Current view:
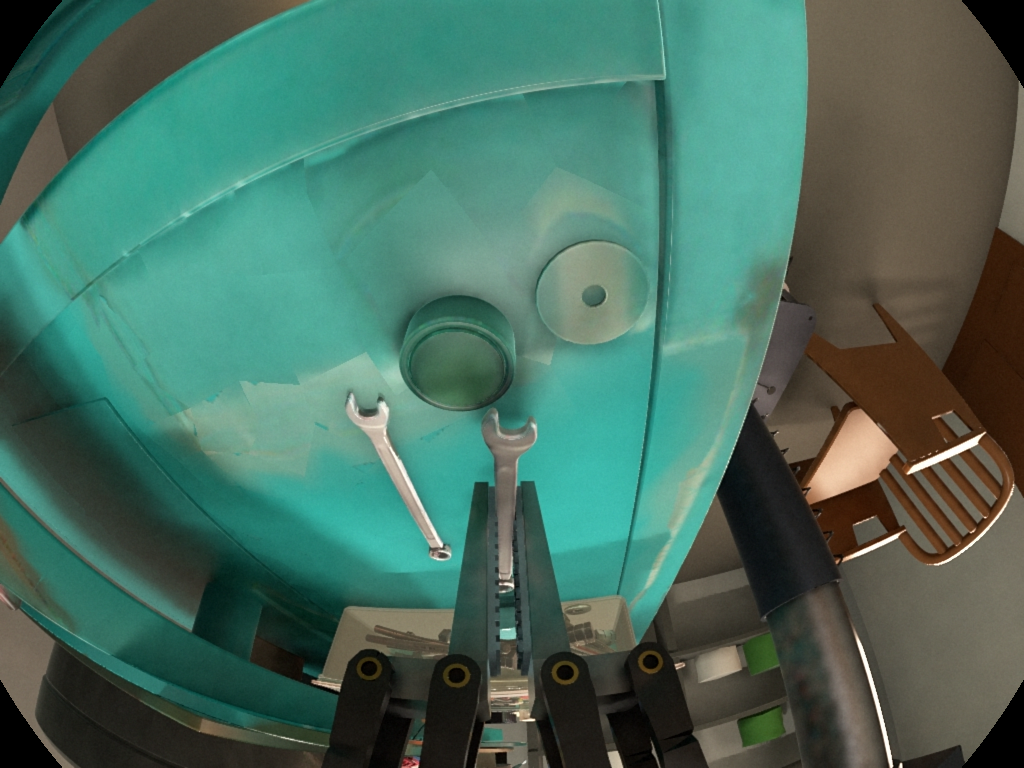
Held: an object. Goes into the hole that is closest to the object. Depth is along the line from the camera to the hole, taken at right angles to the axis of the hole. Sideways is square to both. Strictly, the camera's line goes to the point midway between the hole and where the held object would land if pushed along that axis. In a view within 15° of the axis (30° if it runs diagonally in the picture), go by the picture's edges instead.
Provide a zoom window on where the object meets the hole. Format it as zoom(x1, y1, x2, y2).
zoom(450, 550, 550, 650)
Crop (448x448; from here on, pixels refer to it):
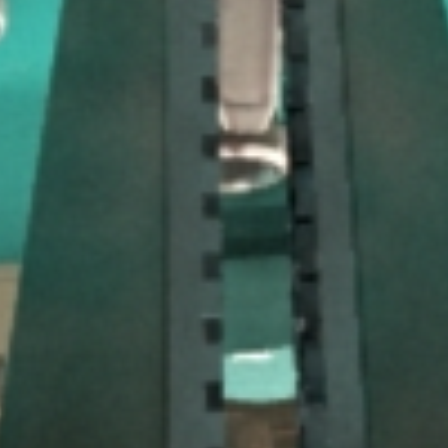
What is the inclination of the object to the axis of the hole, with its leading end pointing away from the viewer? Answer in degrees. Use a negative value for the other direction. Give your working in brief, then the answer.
If it were straight, the object would be seen about 23° from end-on
It's seen about 20° from end-on
Its rear end leans 23 - 20 = 3° toward the viewer, so its leading end points away from the viewer
So: 3
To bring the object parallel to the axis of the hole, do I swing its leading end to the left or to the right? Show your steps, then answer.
Leading end at (226, 171)
30 mm back along its center line: (225, 57)
If it were straight, that would be at (178, 52)
The difference has a component of 41.3 px to the right
At about 11.37 px/mm, that's 41.3 / 11.37 = 3.6 mm
Its rear end leans asin(3.6 / 30) = 7° that way, so its leading end points to the left
So: right
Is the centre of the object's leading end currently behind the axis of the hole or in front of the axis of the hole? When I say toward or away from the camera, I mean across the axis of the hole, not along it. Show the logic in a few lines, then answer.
Leading end at (226, 171), hole at (239, 232)
Gap along the axis ≈ 11.4 mm
Pushed straight in, it lands at (241, 208)
Its miss has a component of 22.2 px away from the viewer
Scale that way ≈ 8.49 px/mm
Offset = 22.2 / 8.49 = 2.6 mm
So: behind
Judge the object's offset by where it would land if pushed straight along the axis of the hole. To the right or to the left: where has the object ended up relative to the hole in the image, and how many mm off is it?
To the right, 1.3 mm
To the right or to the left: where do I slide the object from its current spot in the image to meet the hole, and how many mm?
To the left, 1.3 mm
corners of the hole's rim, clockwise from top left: (175, 210), (302, 203), (304, 254), (176, 262)
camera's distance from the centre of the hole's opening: 20.2 cm
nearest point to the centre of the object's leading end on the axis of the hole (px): (224, 197)
